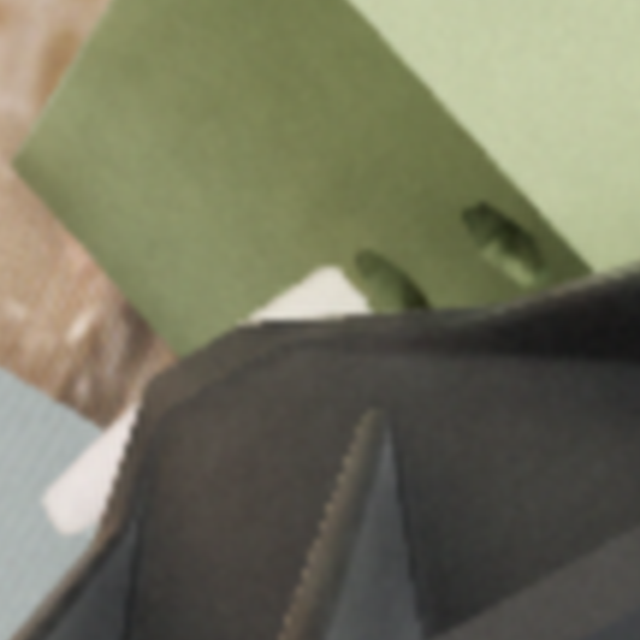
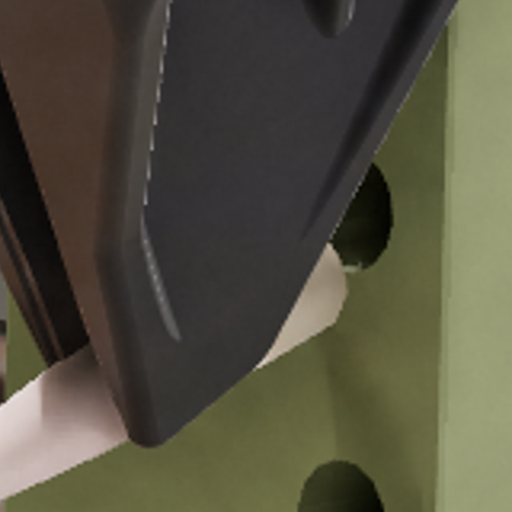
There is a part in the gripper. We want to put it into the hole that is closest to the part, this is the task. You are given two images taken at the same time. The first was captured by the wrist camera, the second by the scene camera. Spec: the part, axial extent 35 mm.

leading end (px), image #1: (361, 296)
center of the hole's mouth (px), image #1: (393, 288)
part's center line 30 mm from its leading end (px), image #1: (95, 480)
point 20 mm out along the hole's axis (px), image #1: (245, 445)
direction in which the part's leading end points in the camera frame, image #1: [0.83, -0.55, 0.11]
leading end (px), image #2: (324, 264)
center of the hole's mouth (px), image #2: (348, 210)
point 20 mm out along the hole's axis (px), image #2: (144, 247)
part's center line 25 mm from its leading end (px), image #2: (52, 421)
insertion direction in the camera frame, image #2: [0.68, -0.13, 0.72]
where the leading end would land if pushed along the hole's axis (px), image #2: (337, 261)
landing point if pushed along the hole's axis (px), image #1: (370, 286)
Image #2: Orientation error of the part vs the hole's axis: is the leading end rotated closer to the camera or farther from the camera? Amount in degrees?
closer, 14.9°
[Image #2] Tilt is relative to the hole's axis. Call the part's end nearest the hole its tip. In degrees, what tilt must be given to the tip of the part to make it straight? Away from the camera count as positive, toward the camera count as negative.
+14.9°
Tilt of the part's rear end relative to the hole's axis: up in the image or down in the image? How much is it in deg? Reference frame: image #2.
down, 17.7°
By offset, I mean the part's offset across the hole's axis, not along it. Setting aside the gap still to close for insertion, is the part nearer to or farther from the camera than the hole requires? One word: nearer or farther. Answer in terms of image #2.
farther
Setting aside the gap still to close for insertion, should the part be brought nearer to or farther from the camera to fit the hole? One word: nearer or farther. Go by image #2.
nearer
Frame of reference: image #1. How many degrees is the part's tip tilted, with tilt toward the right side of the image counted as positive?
11.7°
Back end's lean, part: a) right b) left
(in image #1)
b
